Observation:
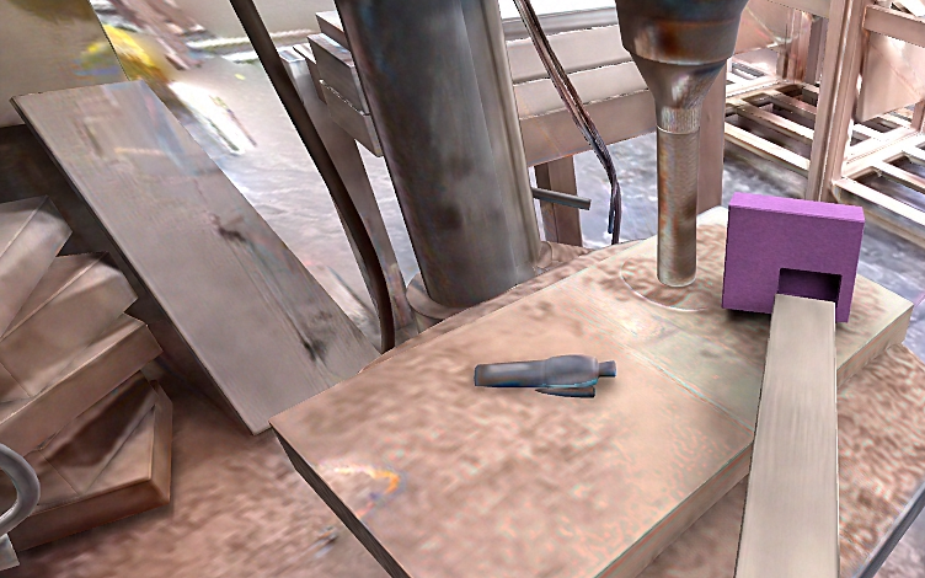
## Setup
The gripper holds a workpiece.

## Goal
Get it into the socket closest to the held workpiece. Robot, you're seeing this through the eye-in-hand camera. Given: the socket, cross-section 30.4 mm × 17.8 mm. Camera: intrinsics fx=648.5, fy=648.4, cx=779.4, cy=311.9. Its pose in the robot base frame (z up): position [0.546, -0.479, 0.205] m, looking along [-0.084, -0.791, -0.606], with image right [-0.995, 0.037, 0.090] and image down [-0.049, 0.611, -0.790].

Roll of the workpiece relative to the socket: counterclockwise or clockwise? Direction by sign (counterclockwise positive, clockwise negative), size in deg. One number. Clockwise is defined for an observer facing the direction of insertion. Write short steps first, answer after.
Across its leading end, its midline runs from [772, 306] to [832, 315]
Matched to the socket, that would run from [772, 307] to [832, 314]
So it's rolled about 2° clockwise
Final answer: -2

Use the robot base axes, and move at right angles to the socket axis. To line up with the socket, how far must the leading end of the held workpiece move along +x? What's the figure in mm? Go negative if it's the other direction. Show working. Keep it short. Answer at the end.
Move right ≈ 2.4 mm, along [-0.99, 0.10, 0.07]
Move to the far side ≈ -2.8 mm, along [-0.05, 0.22, -0.97]
x: 2.4 × -0.99 + -2.8 × -0.05 = -2.2 mm
Final answer: -2.2

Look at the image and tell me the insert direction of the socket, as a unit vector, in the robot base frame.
[-0.11, -0.97, -0.21]

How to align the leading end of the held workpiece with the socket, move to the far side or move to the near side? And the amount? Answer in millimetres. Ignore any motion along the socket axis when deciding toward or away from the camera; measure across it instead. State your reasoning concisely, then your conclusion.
Leading end at [802, 311], socket at [808, 288]
Gap along the axis ≈ 21.3 mm
Pushed straight in, it lands at [803, 293]
Its miss has a component of 5.2 px to the far side
Scale that way ≈ 1.88 px/mm
Offset = 5.2 / 1.88 = 2.8 mm
Final answer: near side, 2.8 mm

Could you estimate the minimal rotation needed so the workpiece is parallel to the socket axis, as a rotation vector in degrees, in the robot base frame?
[6, -1, 0]

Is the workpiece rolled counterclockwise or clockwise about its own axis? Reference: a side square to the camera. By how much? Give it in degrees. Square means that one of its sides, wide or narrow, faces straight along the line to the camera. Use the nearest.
clockwise, 6°

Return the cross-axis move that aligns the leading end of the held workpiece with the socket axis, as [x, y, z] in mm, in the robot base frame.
[-2.3, -0.4, 2.9]

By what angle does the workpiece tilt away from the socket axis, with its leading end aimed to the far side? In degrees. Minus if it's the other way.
-6

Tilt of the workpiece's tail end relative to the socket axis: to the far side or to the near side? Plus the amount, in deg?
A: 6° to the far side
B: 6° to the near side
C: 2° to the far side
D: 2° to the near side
A

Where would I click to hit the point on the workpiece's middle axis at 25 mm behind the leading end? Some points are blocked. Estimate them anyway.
[800, 341]

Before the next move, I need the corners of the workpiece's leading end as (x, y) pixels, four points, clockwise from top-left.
[774, 292], [835, 301], [829, 329], [770, 320]

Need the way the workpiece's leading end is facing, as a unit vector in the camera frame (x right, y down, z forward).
[0.06, -0.51, 0.86]

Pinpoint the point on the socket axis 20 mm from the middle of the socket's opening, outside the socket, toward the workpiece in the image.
[808, 304]

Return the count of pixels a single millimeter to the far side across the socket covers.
1.9

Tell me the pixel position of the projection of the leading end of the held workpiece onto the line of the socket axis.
[807, 306]
